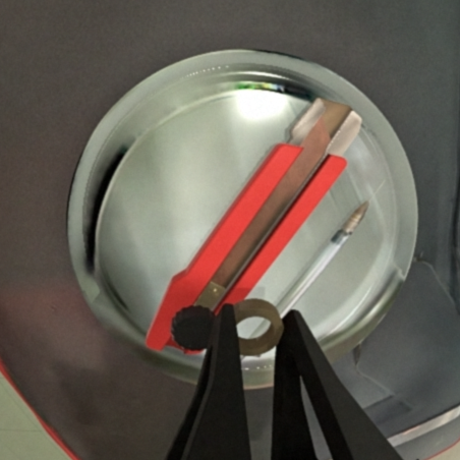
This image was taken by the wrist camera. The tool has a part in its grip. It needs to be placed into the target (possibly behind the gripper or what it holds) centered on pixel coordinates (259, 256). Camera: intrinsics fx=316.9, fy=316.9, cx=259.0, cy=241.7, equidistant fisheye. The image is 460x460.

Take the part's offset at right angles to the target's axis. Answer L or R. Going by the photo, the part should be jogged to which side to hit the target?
R
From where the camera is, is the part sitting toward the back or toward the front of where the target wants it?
back
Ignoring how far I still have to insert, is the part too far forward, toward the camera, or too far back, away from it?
It's too far back.
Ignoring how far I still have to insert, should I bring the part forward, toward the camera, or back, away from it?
I should bring it forward.
